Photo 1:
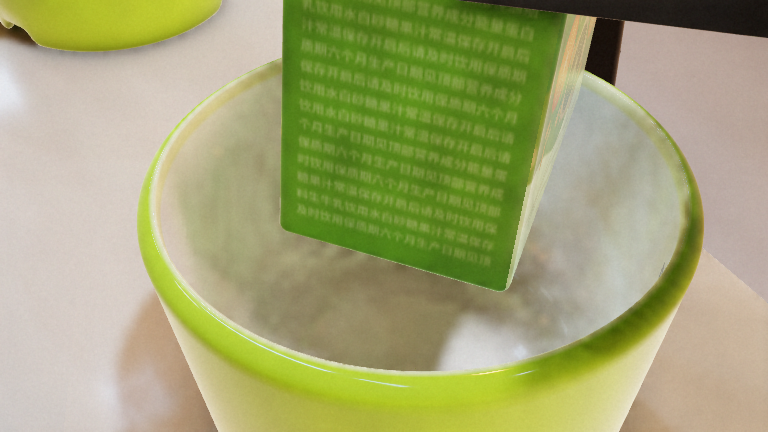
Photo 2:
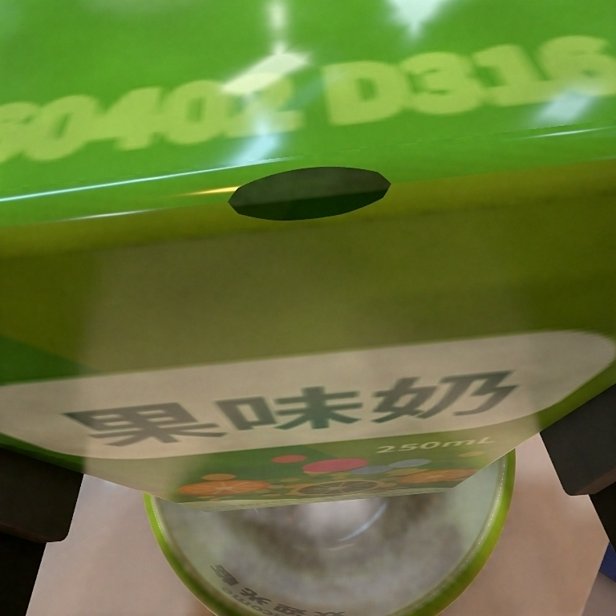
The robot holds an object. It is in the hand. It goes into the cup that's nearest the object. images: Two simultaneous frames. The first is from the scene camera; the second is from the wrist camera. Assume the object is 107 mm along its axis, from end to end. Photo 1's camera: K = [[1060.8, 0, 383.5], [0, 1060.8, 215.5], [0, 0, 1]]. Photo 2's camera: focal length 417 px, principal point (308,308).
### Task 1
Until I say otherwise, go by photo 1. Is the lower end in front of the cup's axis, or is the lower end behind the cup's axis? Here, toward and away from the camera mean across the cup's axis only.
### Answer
In front
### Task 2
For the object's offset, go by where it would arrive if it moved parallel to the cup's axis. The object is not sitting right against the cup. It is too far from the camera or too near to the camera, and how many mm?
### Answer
Too near to the camera, by 1 mm.
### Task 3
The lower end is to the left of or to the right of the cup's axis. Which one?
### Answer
Right
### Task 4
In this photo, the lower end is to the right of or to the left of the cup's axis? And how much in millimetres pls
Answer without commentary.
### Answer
4 mm right
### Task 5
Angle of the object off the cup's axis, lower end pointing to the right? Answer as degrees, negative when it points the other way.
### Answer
-5
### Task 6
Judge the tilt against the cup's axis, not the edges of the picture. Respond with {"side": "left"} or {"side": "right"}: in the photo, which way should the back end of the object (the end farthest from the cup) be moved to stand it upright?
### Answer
{"side": "left"}
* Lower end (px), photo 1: (441,160)
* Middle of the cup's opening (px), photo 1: (418,172)
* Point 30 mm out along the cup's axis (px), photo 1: (419,41)
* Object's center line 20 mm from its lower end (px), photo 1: (453,73)
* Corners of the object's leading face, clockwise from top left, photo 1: (392,54), (577,99), (506,299), (276,233)
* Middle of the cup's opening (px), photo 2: (318,412)
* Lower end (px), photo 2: (319,422)
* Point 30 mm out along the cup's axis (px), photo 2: (307,365)
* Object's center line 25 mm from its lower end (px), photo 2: (313,392)
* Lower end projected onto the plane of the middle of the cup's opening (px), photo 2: (320,427)
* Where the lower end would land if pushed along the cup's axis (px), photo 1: (440,176)
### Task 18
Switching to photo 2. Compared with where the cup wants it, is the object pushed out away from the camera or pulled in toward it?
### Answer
Pulled in
